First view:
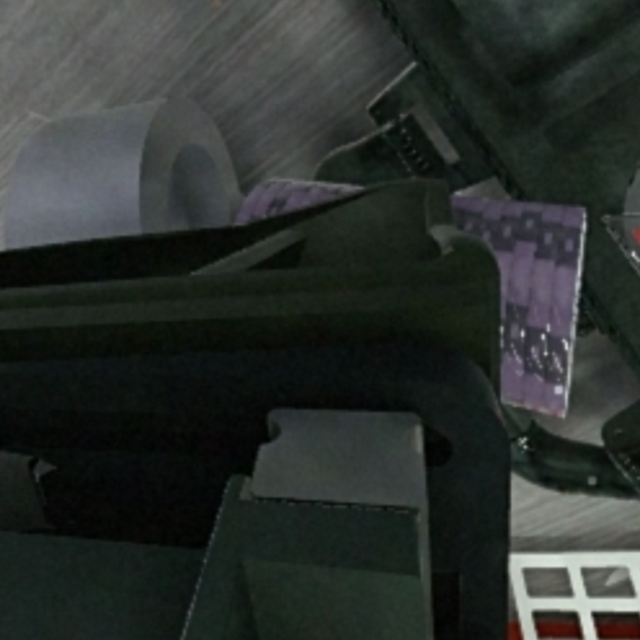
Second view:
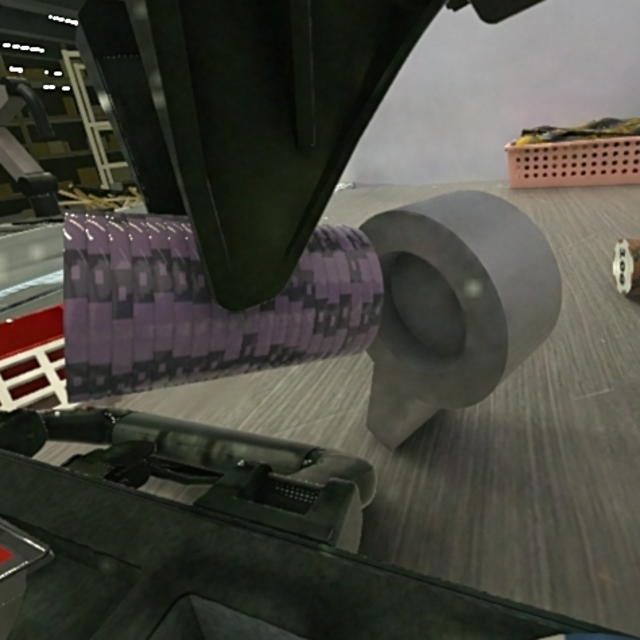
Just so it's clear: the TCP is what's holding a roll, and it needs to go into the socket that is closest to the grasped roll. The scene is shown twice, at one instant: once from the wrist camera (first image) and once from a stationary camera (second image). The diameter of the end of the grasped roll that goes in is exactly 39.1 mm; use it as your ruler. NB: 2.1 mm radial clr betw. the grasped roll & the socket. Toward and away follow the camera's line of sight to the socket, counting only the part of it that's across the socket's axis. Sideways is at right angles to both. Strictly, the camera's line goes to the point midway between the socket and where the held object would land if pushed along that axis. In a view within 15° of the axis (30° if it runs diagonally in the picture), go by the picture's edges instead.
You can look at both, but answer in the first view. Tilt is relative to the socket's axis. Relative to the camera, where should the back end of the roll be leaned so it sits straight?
Away from the camera
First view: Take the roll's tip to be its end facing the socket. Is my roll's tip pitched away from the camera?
Yes.
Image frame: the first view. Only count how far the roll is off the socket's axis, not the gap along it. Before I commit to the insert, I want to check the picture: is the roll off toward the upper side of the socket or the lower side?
It's off toward the lower side in the picture.
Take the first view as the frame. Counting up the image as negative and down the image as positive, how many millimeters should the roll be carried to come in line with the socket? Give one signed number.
-11 mm
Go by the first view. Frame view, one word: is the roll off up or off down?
down
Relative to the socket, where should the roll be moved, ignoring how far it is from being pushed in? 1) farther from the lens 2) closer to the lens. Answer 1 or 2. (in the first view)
1
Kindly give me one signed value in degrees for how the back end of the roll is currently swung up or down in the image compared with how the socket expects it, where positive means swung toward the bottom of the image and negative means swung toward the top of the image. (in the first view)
+13°
